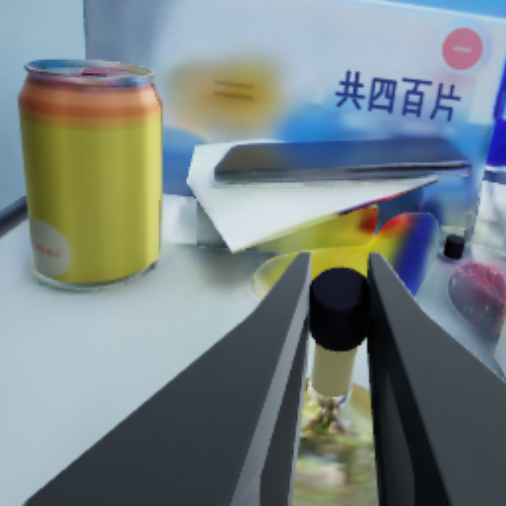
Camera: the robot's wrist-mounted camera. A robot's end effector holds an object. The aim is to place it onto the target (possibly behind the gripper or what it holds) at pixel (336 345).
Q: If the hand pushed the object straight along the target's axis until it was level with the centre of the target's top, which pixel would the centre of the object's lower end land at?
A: (335, 358)
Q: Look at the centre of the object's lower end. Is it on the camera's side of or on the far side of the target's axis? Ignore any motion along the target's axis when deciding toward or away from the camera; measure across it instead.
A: Camera's side
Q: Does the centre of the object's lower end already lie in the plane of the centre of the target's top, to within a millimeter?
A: No
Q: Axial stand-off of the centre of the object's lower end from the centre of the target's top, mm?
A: 10 mm
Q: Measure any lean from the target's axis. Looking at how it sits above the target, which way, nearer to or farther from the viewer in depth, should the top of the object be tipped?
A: Away from the viewer
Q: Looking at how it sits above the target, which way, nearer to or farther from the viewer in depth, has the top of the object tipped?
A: Toward the viewer
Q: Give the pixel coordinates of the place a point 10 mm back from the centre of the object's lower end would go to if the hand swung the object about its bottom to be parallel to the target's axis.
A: (344, 292)
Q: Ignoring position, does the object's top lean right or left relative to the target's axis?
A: Left
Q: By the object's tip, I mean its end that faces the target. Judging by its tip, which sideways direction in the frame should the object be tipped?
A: Left
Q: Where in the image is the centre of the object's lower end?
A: (339, 327)
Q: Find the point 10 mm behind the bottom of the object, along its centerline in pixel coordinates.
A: (340, 298)
